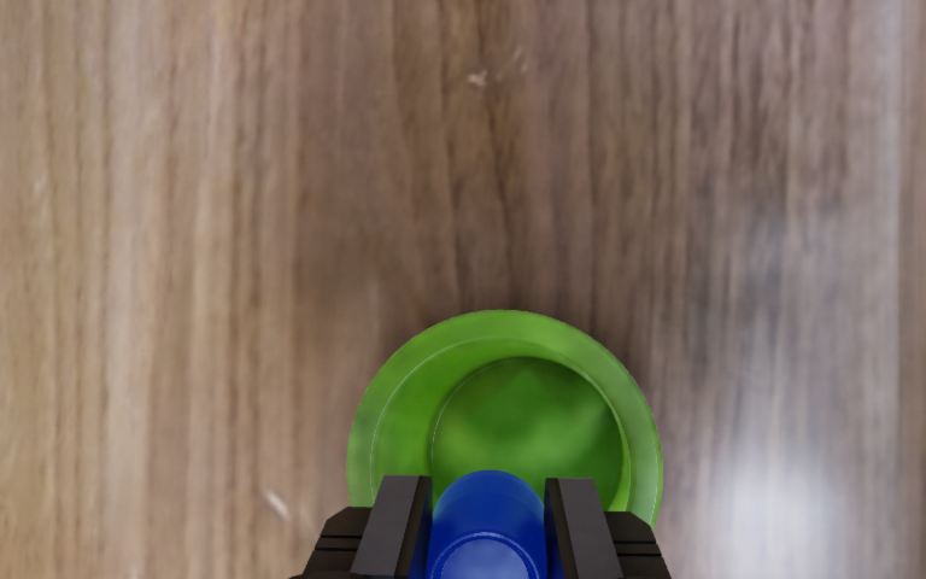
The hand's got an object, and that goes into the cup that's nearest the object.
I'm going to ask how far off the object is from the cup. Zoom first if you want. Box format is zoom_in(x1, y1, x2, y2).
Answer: zoom_in(290, 109, 760, 579)
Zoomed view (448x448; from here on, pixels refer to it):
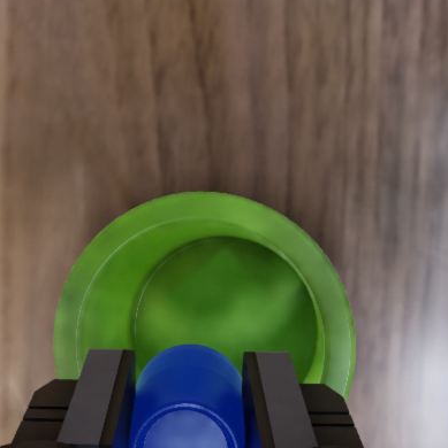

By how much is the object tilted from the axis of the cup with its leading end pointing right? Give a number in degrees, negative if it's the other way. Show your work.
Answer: Leading end at [190, 398]
20 mm back along its center line: [186, 437]
If it were straight, that would be at [169, 417]
The difference has a component of 16.9 px right
At about 6.75 px/mm, that's 16.9 / 6.75 = 2.5 mm
Its tail end leans asin(2.5 / 20) = 7° that way, so its leading end points left
Final answer: -7

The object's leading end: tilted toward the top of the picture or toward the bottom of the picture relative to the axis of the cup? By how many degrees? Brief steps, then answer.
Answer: Leading end at [190, 398]
20 mm back along its center line: [186, 437]
If it were straight, that would be at [169, 417]
The difference has a component of 20.4 px toward the bottom of the picture
At about 6.93 px/mm, that's 20.4 / 6.93 = 2.9 mm
Its tail end leans asin(2.9 / 20) = 8° that way, so its leading end points toward the top of the picture
Final answer: 8° up

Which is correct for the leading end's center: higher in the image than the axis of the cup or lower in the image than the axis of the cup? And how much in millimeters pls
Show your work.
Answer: Leading end at [190, 398], cup at [199, 344]
Gap along the axis ≈ 2.6 mm
Pushed straight in, it lands at [192, 395]
Its miss has a component of 52.0 px toward the bottom of the picture
Scale that way ≈ 6.0 px/mm
Offset = 52.0 / 6.0 = 8.7 mm
Final answer: 8.7 mm lower

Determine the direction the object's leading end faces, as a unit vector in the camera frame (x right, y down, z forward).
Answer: [0.05, -0.07, 1.00]

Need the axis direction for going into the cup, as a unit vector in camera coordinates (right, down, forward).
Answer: [0.18, 0.07, 0.98]

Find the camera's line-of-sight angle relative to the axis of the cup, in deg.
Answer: 10

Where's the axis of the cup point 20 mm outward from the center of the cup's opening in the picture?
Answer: [180, 356]

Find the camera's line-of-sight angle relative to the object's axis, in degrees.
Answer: 17
